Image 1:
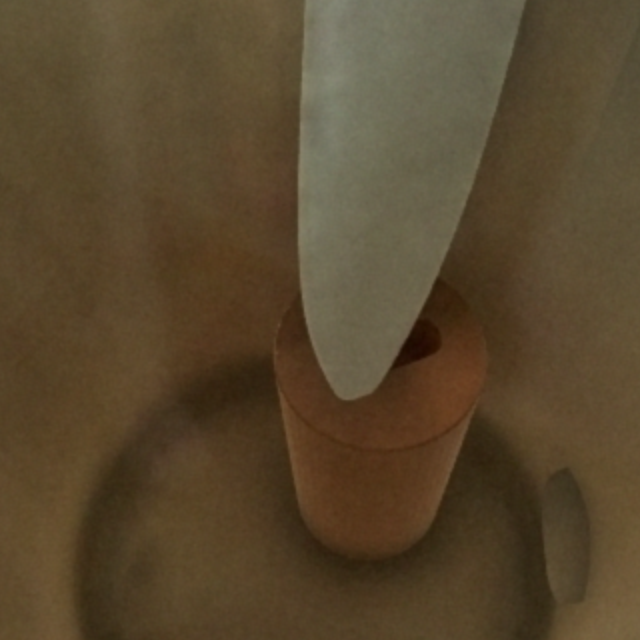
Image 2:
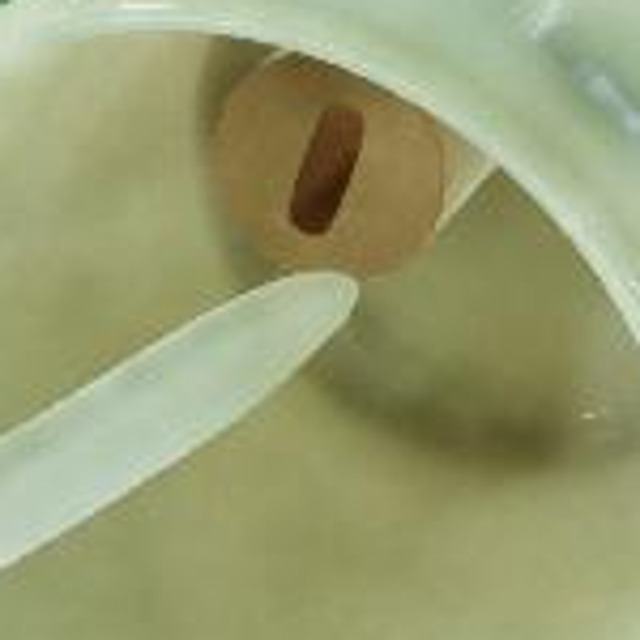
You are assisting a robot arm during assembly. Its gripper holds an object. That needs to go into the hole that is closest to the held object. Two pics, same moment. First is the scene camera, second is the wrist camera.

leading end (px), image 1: x=352, y=394
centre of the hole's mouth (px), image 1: x=381, y=350
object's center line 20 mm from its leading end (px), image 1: x=376, y=241
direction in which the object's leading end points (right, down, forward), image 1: [-0.12, 0.42, 0.90]
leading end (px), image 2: x=348, y=293
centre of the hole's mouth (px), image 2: x=325, y=171
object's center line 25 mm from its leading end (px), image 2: x=234, y=359
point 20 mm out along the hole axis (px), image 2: x=248, y=241
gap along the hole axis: 8.7 mm
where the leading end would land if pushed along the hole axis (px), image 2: x=378, y=260
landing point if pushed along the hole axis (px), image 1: x=351, y=431
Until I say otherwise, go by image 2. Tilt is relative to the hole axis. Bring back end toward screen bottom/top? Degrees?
Toward screen bottom, 8.0°
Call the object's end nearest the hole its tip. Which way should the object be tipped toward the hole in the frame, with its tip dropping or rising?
rising
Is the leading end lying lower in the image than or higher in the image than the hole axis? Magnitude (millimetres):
lower, 8.4 mm
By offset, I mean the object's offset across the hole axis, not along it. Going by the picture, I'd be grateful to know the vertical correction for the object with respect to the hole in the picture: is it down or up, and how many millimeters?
Up, 8.4 mm
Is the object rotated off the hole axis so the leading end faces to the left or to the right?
right
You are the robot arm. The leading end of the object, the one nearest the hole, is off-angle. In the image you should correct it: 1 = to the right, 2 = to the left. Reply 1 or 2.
2
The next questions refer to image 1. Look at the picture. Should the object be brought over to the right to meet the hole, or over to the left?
right
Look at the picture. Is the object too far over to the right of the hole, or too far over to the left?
left
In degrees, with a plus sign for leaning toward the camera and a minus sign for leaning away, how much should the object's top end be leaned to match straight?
+7.6°
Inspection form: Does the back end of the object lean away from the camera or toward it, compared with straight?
The back end leans 7.6° away from the camera.
